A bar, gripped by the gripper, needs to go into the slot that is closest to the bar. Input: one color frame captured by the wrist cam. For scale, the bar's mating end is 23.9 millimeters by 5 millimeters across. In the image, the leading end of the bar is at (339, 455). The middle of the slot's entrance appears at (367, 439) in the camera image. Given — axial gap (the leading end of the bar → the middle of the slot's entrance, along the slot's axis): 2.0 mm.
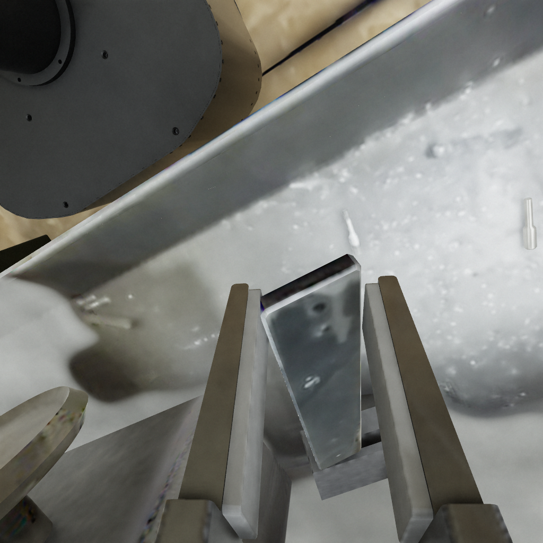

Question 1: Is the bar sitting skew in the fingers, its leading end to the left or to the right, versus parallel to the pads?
right
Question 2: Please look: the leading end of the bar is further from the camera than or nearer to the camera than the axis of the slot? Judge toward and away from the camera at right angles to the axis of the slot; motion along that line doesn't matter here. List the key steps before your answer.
Leading end at (339, 455), slot at (367, 439)
Gap along the axis ≈ 2.0 mm
Pushed straight in, it lands at (339, 457)
Its miss has a component of 17.8 px nearer to the camera
Scale that way ≈ 2.1 px/mm
Offset = 17.8 / 2.1 = 8.5 mm
=> nearer
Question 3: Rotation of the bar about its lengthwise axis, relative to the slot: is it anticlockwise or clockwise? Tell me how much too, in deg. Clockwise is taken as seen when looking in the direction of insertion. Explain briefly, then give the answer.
Across its leading end, its midline runs from (319, 466) to (359, 445)
Matched to the slot, that would run from (318, 463) to (360, 448)
So it's rolled about 7° anticlockwise
=> 7 degrees anticlockwise
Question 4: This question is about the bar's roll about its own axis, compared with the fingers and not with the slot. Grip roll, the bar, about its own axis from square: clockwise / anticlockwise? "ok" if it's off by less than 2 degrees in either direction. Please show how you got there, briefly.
Across its leading end, its midline runs from (319, 466) to (359, 445)
Square in the fingers, that would run from (316, 456) to (362, 455)
So it's rolled about 24° anticlockwise
=> anticlockwise
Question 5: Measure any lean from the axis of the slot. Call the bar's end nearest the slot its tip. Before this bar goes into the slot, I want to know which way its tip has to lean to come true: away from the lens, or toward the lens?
Toward the lens
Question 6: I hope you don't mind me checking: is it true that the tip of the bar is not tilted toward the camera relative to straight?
Yes
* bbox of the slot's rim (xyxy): [342, 426, 392, 451]
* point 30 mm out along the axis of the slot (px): (367, 412)
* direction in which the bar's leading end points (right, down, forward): [0.19, 0.67, 0.71]
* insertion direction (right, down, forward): [0.19, 0.70, 0.68]
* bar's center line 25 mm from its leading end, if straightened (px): (335, 435)
